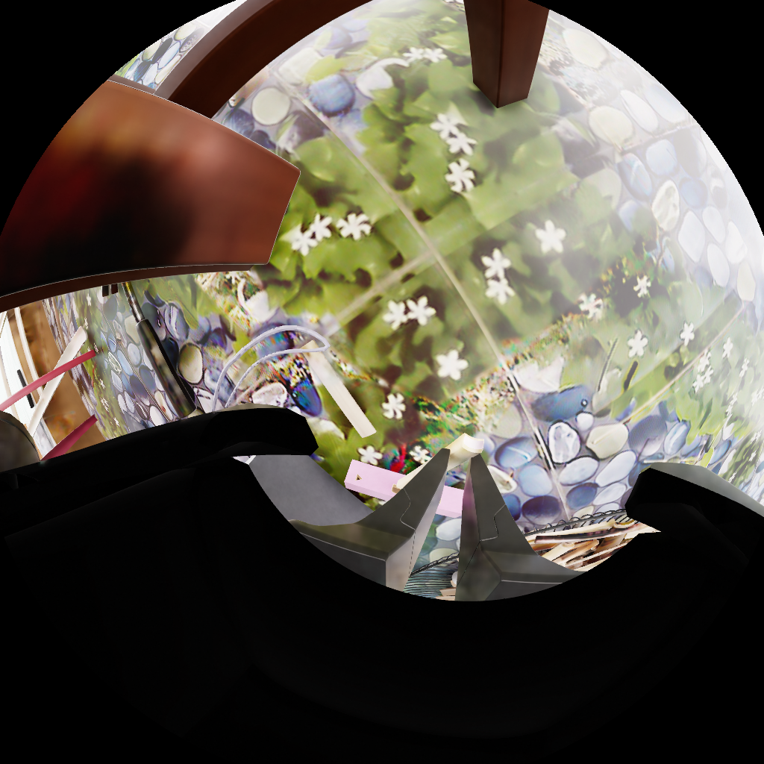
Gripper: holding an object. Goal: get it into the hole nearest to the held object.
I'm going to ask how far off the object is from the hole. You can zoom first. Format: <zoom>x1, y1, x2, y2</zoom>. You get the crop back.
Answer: <zoom>350, 440, 450, 540</zoom>
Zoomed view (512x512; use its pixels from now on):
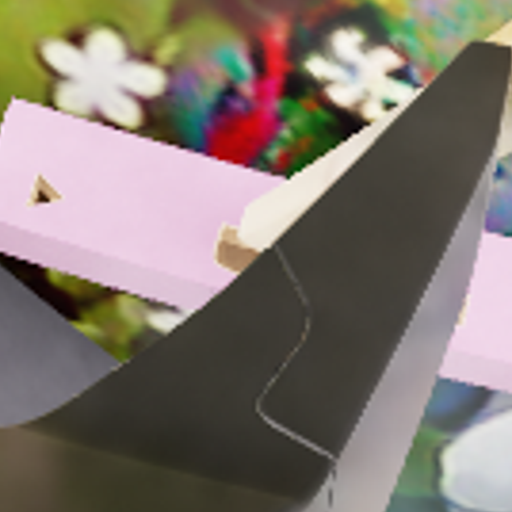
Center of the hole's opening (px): [247, 253]
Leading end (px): [268, 232]
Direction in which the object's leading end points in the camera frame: [-0.14, 0.46, 0.88]
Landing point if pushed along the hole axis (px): [259, 247]
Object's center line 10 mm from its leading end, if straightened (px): [276, 219]
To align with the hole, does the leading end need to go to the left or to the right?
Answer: Left
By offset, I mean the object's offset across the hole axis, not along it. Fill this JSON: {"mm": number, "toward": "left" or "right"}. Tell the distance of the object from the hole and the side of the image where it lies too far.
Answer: {"mm": 2.0, "toward": "right"}
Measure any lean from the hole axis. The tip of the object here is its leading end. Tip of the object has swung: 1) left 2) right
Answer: 1
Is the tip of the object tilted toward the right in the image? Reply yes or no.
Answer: no
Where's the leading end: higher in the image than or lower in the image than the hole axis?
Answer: Higher
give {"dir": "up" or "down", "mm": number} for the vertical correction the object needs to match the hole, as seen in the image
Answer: {"dir": "down", "mm": 1.1}
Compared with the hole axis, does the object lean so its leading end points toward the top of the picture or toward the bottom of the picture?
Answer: Up
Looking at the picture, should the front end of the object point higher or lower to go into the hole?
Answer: lower
